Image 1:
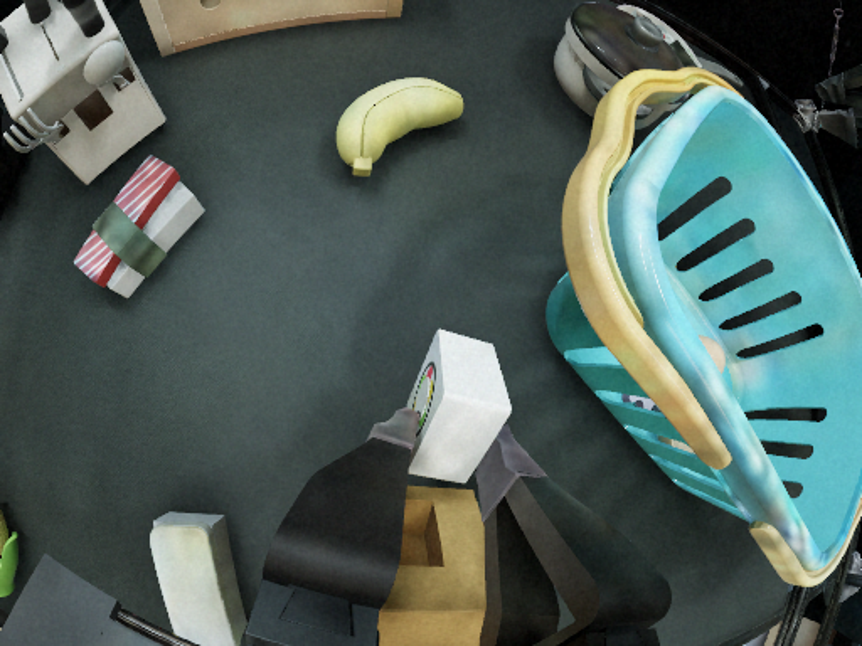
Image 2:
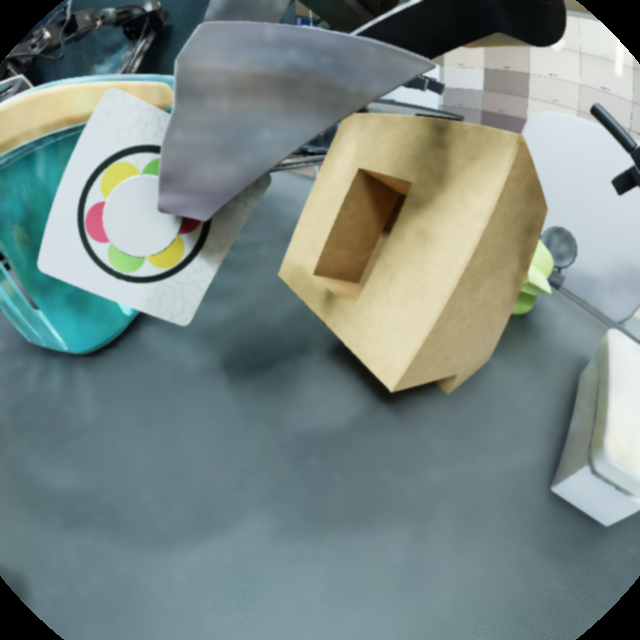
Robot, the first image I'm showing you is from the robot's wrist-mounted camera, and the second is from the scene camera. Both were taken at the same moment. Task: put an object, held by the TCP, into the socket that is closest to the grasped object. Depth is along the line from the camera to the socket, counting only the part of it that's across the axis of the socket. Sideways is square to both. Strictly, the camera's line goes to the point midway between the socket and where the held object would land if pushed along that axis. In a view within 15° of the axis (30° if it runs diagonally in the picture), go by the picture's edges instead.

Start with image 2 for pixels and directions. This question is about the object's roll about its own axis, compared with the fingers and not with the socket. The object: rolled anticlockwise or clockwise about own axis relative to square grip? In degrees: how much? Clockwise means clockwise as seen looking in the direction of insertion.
5° anticlockwise

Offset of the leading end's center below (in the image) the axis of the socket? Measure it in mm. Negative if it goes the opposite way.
11

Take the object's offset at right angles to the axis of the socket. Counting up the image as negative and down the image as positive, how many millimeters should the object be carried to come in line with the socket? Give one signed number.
-11 mm

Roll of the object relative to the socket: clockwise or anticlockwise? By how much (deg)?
1° clockwise

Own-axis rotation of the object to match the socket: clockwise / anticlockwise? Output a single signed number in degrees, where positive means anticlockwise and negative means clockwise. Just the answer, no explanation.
1

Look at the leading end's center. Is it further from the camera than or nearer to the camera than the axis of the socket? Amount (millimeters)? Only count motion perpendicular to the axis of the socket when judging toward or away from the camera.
6 mm further

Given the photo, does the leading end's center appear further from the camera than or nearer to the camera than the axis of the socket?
Further
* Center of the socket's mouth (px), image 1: [410, 529]
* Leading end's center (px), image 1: [433, 441]
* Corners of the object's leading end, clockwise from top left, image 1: [407, 403], [456, 414], [464, 485], [405, 474]
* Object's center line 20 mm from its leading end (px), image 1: [452, 404]
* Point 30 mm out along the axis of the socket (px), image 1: [423, 472]
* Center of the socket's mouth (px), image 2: [356, 233]
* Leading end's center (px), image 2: [219, 241]
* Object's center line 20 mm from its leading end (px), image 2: [144, 204]
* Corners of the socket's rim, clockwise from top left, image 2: [358, 167], [413, 182], [353, 310], [311, 274]
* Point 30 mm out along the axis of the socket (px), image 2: [263, 202]
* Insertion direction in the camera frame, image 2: [0.76, 0.05, 0.64]
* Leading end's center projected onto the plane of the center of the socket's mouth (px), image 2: [333, 264]
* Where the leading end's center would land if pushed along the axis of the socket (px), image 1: [417, 510]

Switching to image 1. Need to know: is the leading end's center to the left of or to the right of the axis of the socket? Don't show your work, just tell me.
Right

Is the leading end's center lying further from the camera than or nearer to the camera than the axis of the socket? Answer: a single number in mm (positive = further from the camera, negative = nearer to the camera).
12
